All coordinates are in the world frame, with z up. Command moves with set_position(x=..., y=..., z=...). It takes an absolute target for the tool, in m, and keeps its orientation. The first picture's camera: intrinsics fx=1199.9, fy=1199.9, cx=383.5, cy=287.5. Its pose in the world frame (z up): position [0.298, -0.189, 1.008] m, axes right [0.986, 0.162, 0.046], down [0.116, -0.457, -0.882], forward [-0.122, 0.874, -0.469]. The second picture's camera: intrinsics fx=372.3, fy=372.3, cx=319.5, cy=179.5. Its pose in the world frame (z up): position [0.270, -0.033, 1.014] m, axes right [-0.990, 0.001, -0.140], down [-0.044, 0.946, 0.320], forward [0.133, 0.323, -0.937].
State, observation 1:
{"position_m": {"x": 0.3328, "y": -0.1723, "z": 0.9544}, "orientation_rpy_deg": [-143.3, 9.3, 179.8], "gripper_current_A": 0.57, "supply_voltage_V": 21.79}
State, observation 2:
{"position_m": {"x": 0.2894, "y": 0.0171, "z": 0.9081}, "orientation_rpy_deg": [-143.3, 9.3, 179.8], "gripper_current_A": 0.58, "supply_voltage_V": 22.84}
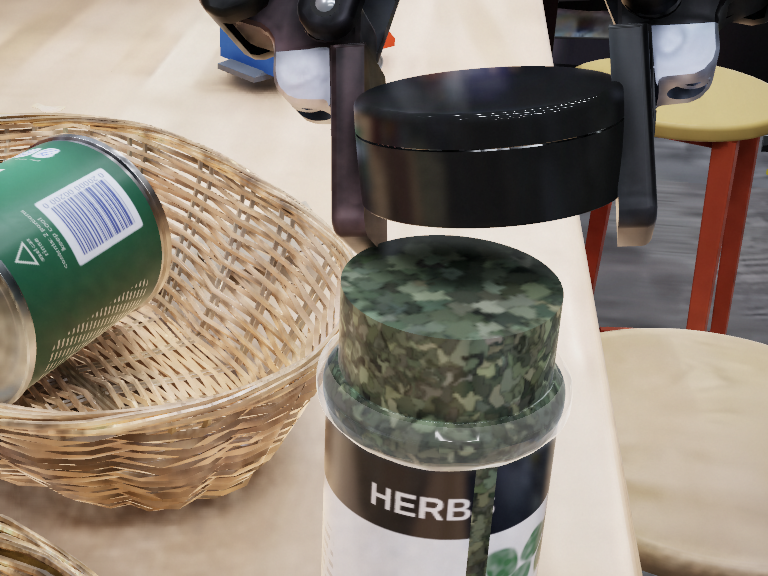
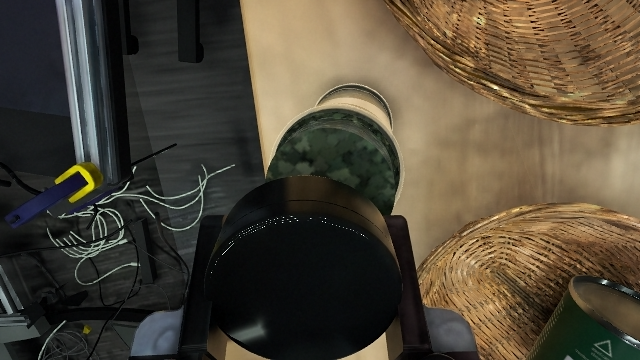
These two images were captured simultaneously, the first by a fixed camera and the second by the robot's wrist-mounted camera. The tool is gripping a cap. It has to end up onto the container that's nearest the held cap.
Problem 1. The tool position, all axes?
{"x": 0.2894, "y": 0.0171, "z": 0.9081}
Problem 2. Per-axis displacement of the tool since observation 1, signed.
{"x": -0.0434, "y": 0.1894, "z": -0.0463}
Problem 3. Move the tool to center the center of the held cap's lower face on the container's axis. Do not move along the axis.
set_position(x=0.2842, y=0.0037, z=0.9081)
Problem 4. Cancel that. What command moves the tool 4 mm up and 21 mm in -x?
set_position(x=0.2684, y=0.0171, z=0.9121)
